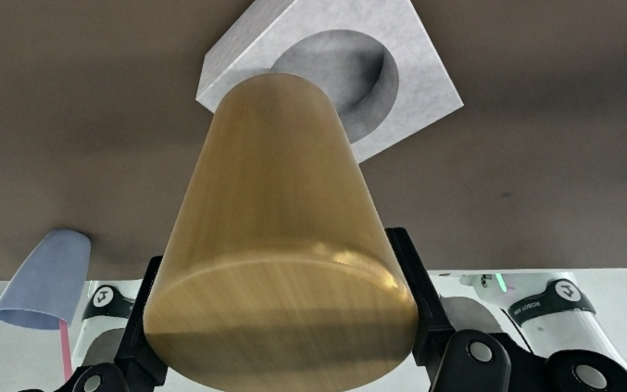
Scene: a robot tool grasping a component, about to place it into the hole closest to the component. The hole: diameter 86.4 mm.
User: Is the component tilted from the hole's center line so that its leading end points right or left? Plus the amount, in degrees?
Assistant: left, 1 degree
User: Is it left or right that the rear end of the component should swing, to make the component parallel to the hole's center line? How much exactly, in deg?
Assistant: left, 1 degree
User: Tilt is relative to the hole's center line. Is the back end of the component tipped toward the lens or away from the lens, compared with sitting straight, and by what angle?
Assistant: Toward the lens, 14°
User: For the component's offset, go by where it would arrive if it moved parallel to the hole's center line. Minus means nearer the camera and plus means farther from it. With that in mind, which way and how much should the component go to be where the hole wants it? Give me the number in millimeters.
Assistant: -5.4 mm
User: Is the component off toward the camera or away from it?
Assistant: away
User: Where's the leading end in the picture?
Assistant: [275, 138]
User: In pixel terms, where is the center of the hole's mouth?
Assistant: [328, 100]
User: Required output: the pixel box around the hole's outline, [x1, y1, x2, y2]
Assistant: [261, 29, 398, 150]
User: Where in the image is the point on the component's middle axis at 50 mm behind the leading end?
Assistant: [276, 185]
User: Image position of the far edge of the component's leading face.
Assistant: [285, 189]
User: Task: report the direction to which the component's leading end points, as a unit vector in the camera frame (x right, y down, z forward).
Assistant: [0.02, -0.63, 0.78]
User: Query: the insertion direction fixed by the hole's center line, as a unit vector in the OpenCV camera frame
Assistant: [-0.01, -0.79, 0.61]
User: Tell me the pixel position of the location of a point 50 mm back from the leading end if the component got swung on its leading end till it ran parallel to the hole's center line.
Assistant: [278, 201]
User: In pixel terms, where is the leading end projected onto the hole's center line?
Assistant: [333, 121]
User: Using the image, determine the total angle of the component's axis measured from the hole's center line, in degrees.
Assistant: 14 degrees
